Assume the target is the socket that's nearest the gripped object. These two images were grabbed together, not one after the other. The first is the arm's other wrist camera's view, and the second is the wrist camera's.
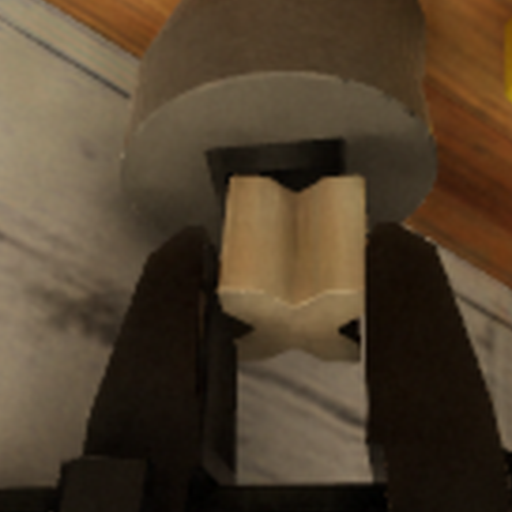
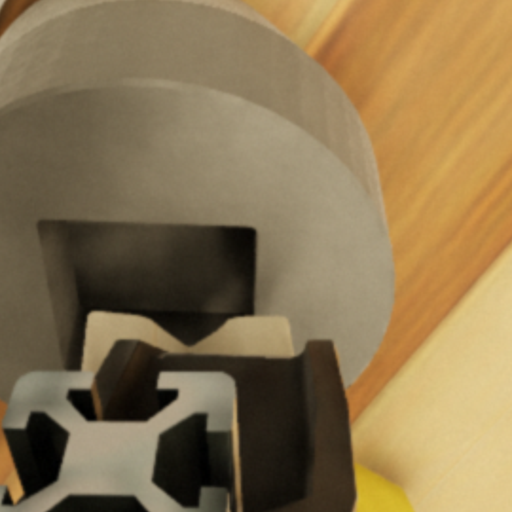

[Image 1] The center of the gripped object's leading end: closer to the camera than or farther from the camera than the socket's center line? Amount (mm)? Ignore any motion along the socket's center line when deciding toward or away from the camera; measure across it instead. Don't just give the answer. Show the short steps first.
Image 1: leading end at (296, 215), socket at (280, 184)
Image 2: leading end at (186, 384), socket at (153, 306)
Let g be the gap along the axis, d the offset away from image 1's camera, and s the offset to the right in image 1
s ≈ 3.0 mm
In image 1 it looks 6.2 mm out along the axis: 0.81 g + 0.58 d - 0.01 s = 6.2
In image 2 it looks 5.7 mm across the axis (right is positive): -0.99 d + 0.1 s = 5.7
Solving: g = 11.6 mm, d = -5.5 mm
Answer: 5.5 mm closer

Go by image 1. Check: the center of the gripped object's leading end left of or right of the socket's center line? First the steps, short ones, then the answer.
Leading end at (296, 215), socket at (280, 184)
Gap along the axis ≈ 11.5 mm
Pushed straight in, it lands at (293, 168)
Its miss has a component of 14.4 px right
Scale that way ≈ 4.79 px/mm
Offset = 14.4 / 4.79 = 3.0 mm
Answer: right

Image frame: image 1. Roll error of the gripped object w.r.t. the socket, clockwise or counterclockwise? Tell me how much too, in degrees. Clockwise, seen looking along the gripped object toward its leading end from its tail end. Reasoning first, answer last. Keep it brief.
Across its leading end, its midline runs from (234, 214) to (359, 216)
Matched to the socket, that would run from (234, 217) to (359, 214)
So it's rolled about 3° clockwise
Answer: 3 degrees clockwise

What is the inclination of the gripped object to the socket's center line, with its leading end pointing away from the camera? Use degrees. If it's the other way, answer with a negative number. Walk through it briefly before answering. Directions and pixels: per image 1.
Leading end at (296, 215)
20 mm back along its center line: (294, 306)
If it were straight, that would be at (301, 311)
The difference has a component of 4.3 px closer to the camera
At about 2.53 px/mm, that's 4.3 / 2.53 = 1.7 mm
Its tail end leans asin(1.7 / 20) = 5° that way, so its leading end points farther from the camera
Answer: 5

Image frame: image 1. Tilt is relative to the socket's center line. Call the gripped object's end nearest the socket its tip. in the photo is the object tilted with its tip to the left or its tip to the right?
right

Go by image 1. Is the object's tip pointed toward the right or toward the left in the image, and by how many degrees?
Toward the right, 4°
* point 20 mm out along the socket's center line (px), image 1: (283, 268)
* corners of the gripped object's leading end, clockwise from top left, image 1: (229, 173), (363, 174), (356, 253), (238, 251)
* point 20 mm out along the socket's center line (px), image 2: (137, 415)
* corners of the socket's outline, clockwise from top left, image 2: (35, 218), (260, 227), (251, 379), (63, 372)
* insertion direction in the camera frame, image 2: [0.02, -0.71, 0.70]
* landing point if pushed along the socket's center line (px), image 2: (191, 324)
